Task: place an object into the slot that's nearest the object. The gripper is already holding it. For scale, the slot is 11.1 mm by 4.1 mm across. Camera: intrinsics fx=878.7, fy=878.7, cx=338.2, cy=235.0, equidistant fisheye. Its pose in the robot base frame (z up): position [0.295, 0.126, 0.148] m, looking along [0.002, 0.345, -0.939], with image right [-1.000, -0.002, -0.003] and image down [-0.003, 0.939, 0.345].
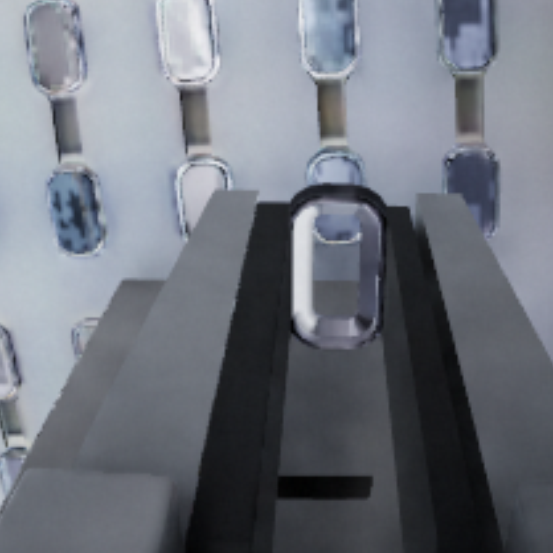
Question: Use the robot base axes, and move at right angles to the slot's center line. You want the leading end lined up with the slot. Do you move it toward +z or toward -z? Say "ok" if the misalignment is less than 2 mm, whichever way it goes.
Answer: ok

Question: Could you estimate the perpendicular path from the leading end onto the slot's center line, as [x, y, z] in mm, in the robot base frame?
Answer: [1.6, 0.0, 0.0]

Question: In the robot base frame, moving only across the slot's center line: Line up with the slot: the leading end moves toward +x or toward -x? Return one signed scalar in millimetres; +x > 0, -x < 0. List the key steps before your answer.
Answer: Move to the right ≈ -1.6 mm, along [-1.00, 0.00, -0.02]
Move further from the camera ≈ 0.0 mm, along [0.02, 0.00, -1.00]
x: -1.6 × -1.0 + 0.0 × 0.02 = 1.6 mm
Final answer: 1.6

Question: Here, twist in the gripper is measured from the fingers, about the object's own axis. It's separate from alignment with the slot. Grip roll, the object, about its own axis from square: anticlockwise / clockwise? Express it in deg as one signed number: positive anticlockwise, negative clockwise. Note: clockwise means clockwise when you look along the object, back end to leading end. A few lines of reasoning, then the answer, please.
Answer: Across its leading end, its midline runs from (291, 346) to (377, 348)
Square in the fingers, that would run from (291, 346) to (377, 347)
So it's rolled about 1° clockwise
Final answer: -1

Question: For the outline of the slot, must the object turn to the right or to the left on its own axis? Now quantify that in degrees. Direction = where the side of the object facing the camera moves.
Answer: 1° right

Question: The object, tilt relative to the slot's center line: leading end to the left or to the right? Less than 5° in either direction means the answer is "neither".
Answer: neither

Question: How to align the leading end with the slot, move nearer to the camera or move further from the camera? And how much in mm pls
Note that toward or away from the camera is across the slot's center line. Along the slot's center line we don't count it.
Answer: 0.0 mm

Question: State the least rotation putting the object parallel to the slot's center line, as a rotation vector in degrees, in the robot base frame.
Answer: [2, 0, 1]

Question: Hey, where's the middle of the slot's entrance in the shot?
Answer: (319, 487)

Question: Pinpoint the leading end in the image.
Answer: (334, 347)

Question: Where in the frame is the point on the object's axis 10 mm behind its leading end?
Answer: (336, 249)

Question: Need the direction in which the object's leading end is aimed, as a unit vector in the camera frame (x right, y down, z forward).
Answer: [-0.02, 0.92, 0.38]

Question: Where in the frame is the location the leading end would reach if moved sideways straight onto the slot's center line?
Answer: (317, 347)

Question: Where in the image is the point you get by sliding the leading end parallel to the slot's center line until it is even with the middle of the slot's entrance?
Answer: (334, 487)
